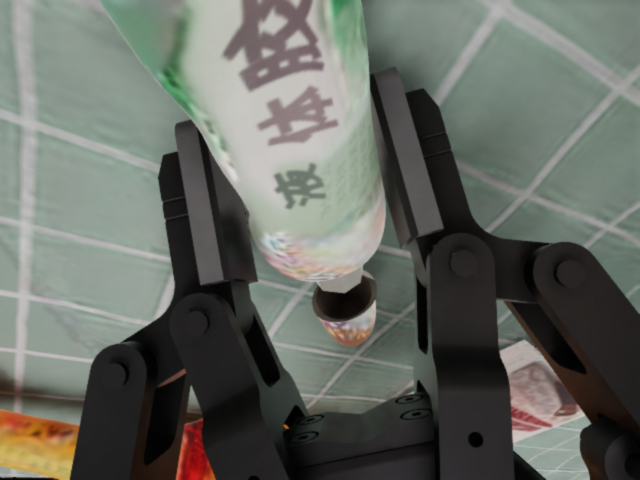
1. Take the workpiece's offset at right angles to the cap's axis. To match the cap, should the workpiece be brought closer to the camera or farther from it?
Closer
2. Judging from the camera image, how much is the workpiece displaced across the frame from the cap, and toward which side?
2 mm toward the right
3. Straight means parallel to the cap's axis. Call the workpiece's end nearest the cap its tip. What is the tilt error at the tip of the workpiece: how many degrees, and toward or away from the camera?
9° away from the camera
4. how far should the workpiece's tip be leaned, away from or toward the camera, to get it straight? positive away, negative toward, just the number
-9°
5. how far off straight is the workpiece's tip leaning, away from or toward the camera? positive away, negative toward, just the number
+9°
